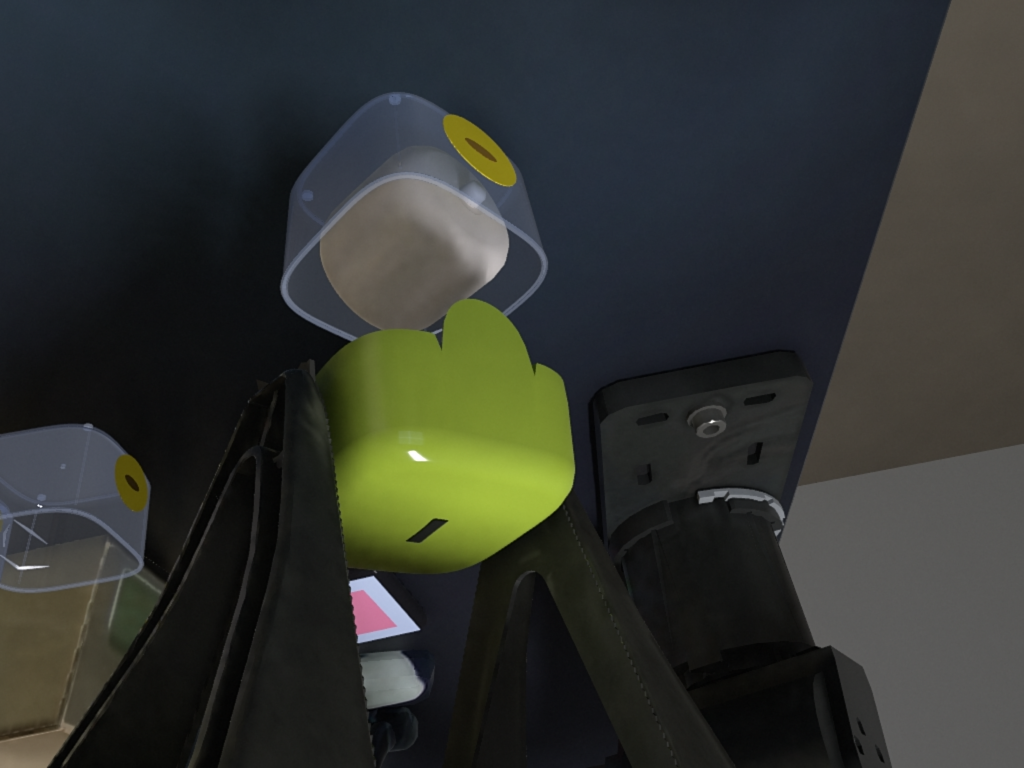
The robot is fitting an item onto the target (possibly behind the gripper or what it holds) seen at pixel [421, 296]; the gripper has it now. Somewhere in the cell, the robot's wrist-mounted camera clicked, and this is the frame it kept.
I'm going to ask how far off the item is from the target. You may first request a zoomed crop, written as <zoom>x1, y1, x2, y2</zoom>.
<zoom>90, 190, 540, 640</zoom>
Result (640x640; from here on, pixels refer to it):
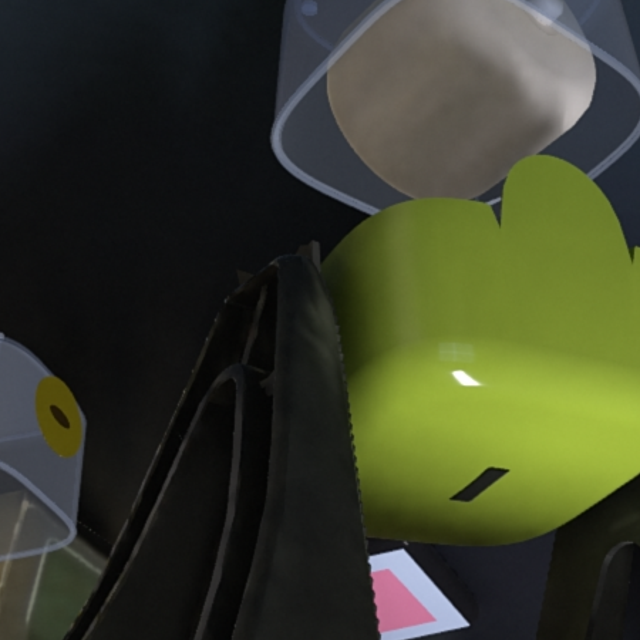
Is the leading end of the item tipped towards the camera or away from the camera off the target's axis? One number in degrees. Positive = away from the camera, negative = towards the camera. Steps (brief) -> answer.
If it were straight, the item would be seen about 52° from end-on
It's seen about 56° from end-on
Its rear end leans 56 - 52 = 4° away from the camera, so its leading end points towards the camera
Answer: -4
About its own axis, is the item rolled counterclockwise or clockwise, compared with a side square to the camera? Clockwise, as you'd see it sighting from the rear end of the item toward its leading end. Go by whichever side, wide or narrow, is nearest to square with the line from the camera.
clockwise
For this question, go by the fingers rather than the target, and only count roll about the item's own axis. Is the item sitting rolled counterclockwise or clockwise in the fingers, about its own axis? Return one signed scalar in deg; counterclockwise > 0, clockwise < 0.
10
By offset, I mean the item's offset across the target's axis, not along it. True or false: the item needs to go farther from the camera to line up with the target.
True
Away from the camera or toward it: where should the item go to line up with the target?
Away from it
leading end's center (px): (459, 260)
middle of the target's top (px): (470, 150)
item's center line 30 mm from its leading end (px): (478, 479)
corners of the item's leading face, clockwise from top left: (524, 147), (587, 167), (408, 350), (351, 339)
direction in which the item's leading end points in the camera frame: [-0.14, -0.83, 0.54]
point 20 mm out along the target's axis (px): (481, 258)
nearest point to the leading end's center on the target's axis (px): (484, 289)
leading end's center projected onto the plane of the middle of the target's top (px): (447, 120)
